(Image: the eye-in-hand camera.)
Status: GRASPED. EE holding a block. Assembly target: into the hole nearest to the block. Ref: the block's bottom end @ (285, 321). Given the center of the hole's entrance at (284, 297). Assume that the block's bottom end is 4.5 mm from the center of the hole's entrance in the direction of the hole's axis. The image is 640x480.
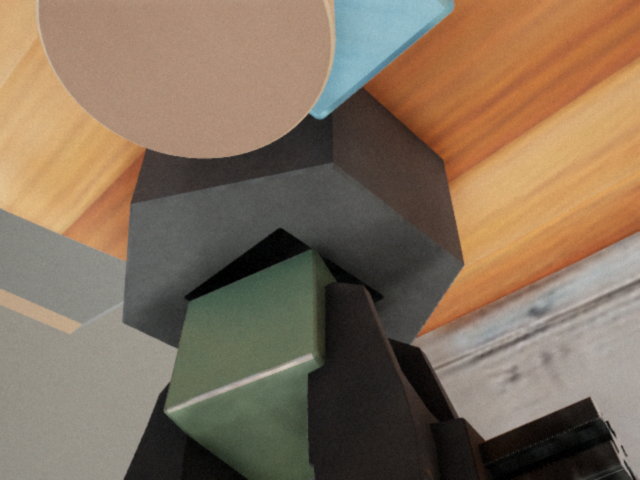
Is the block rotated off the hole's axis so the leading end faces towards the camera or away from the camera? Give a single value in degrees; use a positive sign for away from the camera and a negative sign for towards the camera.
+11.6
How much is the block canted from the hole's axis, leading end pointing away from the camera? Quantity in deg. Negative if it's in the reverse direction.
+11.6
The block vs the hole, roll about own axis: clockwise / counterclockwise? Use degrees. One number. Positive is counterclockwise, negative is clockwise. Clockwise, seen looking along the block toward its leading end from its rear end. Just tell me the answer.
-17.6
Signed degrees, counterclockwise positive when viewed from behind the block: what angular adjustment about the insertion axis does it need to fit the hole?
+17.6
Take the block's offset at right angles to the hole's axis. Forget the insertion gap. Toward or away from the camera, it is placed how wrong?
Too far away from the camera
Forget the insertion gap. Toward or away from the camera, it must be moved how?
Toward the camera
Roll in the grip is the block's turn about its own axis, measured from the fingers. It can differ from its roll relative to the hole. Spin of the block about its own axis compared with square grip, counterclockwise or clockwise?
clockwise
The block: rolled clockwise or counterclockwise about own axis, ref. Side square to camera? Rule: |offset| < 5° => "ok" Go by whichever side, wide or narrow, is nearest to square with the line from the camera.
counterclockwise
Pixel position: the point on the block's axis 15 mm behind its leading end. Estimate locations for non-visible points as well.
(283, 376)
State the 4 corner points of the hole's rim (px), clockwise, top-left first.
(183, 297), (280, 227), (385, 296), (287, 352)
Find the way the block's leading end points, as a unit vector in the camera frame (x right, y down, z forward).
[-0.02, -0.58, 0.81]
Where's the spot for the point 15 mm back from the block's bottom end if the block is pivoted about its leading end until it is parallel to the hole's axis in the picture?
(283, 385)
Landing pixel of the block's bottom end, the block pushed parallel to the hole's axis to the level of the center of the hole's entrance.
(286, 304)
